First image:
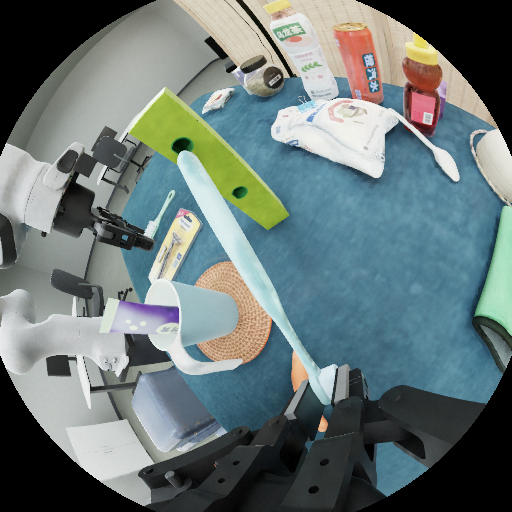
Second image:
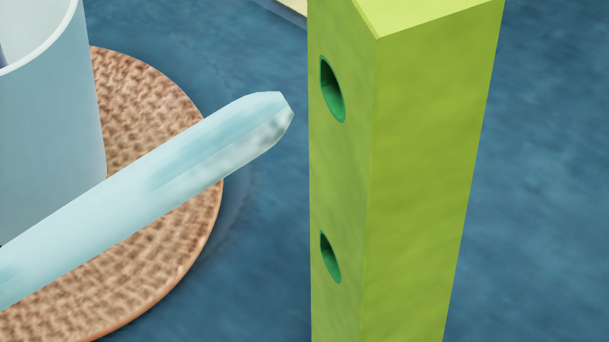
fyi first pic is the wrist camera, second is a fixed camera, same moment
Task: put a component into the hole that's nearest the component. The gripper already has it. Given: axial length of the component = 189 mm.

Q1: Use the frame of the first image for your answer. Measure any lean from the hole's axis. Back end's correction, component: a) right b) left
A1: b

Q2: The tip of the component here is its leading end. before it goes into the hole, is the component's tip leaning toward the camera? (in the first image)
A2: yes

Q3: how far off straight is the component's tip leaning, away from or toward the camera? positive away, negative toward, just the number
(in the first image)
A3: -15°
